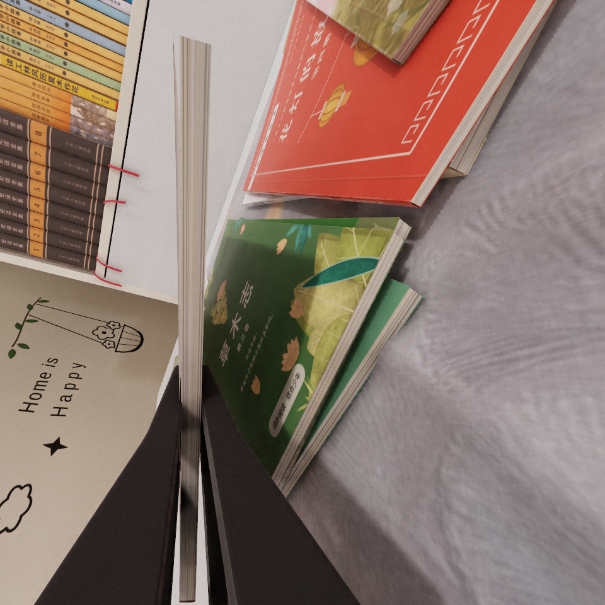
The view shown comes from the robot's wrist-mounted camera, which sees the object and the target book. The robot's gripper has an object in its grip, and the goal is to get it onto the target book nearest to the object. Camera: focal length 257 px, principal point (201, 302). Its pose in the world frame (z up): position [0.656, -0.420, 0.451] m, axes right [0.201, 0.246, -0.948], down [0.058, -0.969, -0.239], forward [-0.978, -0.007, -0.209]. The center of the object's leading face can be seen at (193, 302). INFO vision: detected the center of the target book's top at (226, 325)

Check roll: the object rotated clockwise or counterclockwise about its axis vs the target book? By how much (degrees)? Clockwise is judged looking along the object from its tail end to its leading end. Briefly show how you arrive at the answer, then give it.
Across its leading end, its midline runs from (191, 405) to (196, 177)
Matched to the target book, that would run from (191, 399) to (196, 174)
So it's rolled about 5° counterclockwise
Final answer: Counterclockwise, 5°
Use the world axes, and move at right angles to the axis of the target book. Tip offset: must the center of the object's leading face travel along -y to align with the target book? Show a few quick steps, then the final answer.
Move down in the image ≈ 10.5 mm, along [0.04, -1.00, 0.00]
Move farther from the camera ≈ 18.7 mm, along [-1.00, -0.04, 0.00]
y: 10.5 × -1.0 + 18.7 × -0.04 = -11.2 mm
Final answer: Yes
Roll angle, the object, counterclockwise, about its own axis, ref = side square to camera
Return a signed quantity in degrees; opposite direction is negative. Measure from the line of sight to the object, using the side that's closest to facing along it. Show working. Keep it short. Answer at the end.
Across its leading end, its midline runs from (191, 405) to (196, 177)
Square to the camera, that would run from (192, 419) to (195, 186)
So it's rolled about 13° clockwise
Final answer: -13
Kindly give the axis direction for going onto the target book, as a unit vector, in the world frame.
[0.00, 0.00, -1.00]
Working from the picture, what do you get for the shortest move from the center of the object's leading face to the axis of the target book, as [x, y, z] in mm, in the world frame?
[-18.2, -11.3, 0.0]
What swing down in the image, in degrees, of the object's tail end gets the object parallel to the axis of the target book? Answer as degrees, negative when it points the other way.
-13
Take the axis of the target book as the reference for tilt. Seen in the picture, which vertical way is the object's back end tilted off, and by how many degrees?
Down, 13°
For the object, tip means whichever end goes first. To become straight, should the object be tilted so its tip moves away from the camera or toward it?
It should be tilted so its tip moves away from the camera.
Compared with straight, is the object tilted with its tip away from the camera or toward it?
It's tilted with its tip toward the camera.
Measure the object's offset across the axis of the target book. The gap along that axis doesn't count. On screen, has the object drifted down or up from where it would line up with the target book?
Up
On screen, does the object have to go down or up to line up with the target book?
Down
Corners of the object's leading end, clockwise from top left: (211, 41), (195, 602), (190, 348), (193, 203)
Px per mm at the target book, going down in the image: 1.2
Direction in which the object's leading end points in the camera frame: [1.00, 0.01, 0.05]
